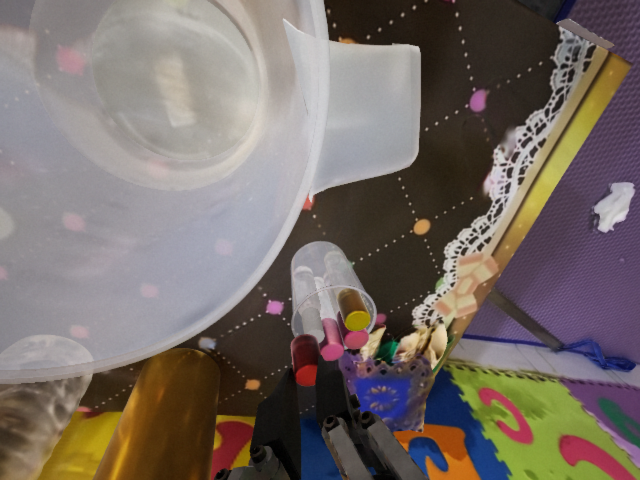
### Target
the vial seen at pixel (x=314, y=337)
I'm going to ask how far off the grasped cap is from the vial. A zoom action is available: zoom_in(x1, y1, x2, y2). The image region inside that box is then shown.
zoom_in(240, 280, 340, 380)
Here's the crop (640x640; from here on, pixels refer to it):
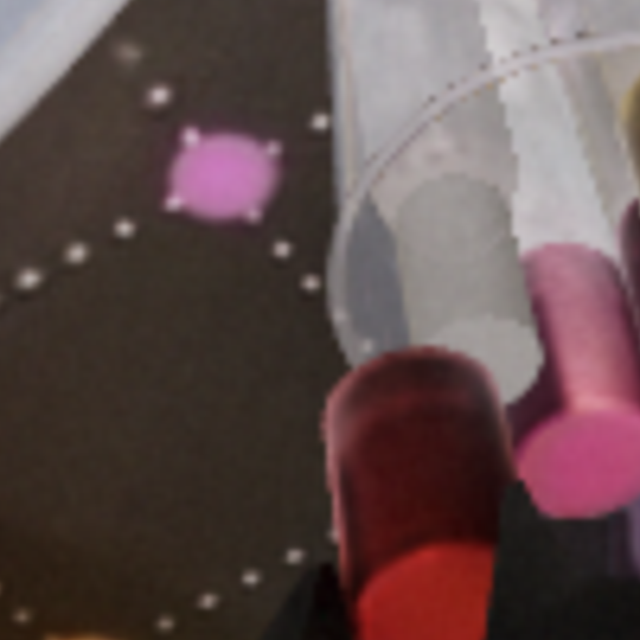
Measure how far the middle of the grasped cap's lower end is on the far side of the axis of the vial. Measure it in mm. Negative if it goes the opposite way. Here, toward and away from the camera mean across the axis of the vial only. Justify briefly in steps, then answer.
Leading end at [412, 412], vial at [479, 365]
Gap along the axis ≈ 6.4 mm
Pushed straight on, it lands at [405, 362]
Its miss has a component of 17.6 px closer to the camera
Scale that way ≈ 7.51 px/mm
Offset = 17.6 / 7.51 = 2.3 mm
Final answer: -2.3
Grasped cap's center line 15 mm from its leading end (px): [435, 540]
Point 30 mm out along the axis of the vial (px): [530, 623]
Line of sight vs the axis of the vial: 46 deg
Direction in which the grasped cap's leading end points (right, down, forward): [-0.17, -0.46, 0.87]
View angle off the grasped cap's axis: 47 deg
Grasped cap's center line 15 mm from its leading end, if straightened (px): [432, 540]
